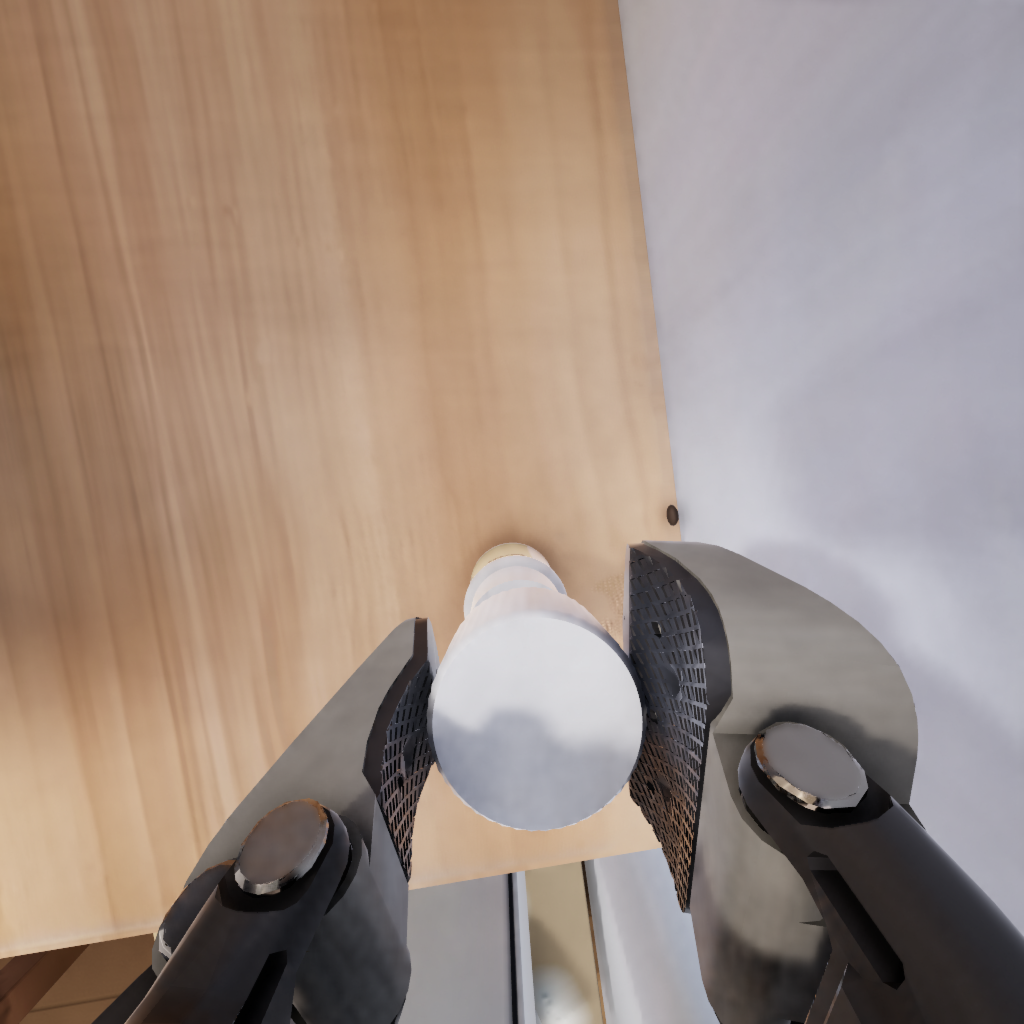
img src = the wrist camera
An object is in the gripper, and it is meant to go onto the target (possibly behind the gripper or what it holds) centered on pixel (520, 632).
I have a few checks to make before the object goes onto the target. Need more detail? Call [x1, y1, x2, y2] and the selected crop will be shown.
[350, 490, 710, 850]
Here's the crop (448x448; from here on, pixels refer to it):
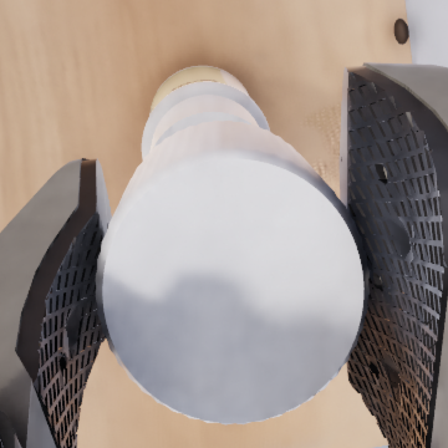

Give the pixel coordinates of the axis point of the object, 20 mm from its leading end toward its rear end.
(231,276)

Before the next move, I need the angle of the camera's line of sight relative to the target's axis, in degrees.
19 deg

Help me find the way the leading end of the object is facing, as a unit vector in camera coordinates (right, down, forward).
[-0.01, 0.02, 1.00]

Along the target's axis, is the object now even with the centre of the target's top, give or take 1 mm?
no

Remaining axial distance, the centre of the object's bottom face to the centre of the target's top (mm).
32.8 mm

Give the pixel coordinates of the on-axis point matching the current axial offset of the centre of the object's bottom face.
(223,240)

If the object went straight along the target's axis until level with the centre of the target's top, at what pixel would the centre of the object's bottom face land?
(212,165)

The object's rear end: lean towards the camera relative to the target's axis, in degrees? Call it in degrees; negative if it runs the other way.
4

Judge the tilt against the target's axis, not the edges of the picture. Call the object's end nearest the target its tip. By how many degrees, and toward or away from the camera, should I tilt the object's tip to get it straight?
4 degrees, toward the camera.

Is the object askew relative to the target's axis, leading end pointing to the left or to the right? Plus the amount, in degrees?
right, 1 deg

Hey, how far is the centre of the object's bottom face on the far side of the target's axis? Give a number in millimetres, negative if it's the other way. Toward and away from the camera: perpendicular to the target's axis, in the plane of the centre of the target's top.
-2.9

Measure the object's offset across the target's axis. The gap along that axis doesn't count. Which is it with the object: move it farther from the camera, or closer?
Move it farther from the camera, 2.9 mm.
